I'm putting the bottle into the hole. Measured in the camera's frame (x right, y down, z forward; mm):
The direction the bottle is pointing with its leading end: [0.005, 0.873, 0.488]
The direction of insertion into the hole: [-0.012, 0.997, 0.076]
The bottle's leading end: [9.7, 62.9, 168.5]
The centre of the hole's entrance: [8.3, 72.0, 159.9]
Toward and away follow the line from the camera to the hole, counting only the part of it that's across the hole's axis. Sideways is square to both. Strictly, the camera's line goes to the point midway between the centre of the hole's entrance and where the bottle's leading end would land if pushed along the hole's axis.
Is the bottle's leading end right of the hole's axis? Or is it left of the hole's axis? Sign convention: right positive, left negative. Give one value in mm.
0.7

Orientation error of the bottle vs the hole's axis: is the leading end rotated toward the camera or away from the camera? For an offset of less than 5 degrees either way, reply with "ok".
away

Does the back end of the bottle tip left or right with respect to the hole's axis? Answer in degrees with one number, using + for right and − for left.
1

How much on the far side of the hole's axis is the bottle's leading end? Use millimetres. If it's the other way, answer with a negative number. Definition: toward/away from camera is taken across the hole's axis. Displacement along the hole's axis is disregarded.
9.4
